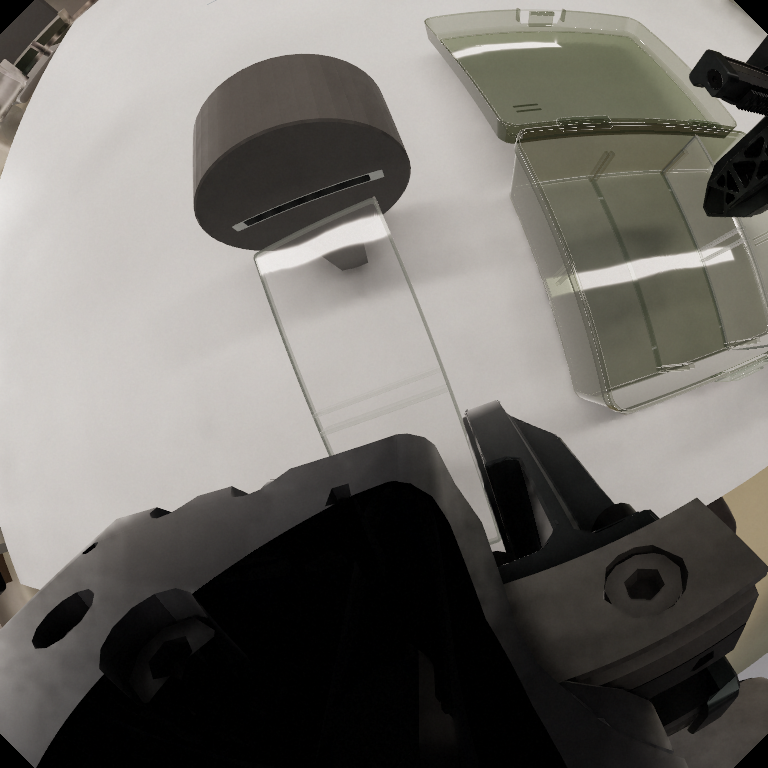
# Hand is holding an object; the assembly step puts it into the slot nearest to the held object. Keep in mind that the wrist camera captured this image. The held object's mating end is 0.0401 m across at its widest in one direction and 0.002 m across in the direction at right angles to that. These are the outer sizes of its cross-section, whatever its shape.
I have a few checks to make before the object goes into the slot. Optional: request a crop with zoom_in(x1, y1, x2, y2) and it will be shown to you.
zoom_in(30, 20, 500, 490)
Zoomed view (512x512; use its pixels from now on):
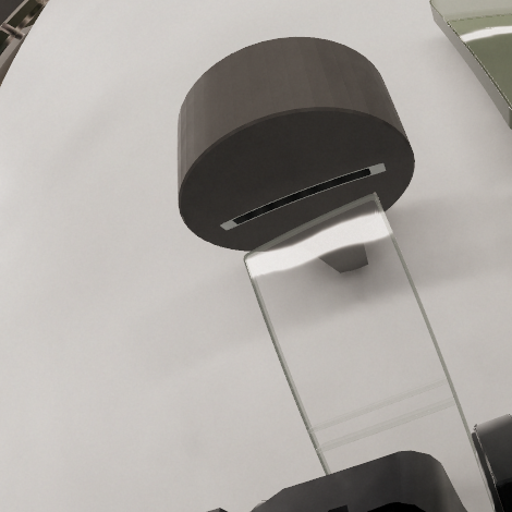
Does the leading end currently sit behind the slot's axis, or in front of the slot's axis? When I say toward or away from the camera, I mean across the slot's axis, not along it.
in front
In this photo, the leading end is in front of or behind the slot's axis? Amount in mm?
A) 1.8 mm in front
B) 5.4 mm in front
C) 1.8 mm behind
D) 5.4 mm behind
A
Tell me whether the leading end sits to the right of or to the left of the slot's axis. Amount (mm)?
0.3 mm right
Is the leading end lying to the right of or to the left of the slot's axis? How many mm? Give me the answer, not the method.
0.3 mm right
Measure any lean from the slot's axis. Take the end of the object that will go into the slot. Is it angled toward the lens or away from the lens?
Toward the lens
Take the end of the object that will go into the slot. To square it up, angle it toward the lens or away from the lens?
Away from the lens
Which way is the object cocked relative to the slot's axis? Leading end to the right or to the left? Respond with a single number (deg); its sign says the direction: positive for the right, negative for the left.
-7
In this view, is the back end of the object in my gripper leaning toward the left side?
No
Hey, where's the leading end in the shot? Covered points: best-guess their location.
[306, 224]
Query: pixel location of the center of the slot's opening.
[299, 195]
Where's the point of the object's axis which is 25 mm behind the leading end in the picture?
[338, 308]
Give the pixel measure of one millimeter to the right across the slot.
3.6
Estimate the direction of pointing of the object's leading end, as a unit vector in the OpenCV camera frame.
[-0.36, -0.93, -0.08]
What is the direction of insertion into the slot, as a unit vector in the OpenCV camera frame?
[-0.25, -0.97, 0.05]
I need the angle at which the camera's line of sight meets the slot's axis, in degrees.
55
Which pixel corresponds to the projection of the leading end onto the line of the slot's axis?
[306, 227]
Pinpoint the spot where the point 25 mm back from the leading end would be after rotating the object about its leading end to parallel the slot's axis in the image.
[326, 309]
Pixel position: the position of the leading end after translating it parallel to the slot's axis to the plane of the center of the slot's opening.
[299, 191]
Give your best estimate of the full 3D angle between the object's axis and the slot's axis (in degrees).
10
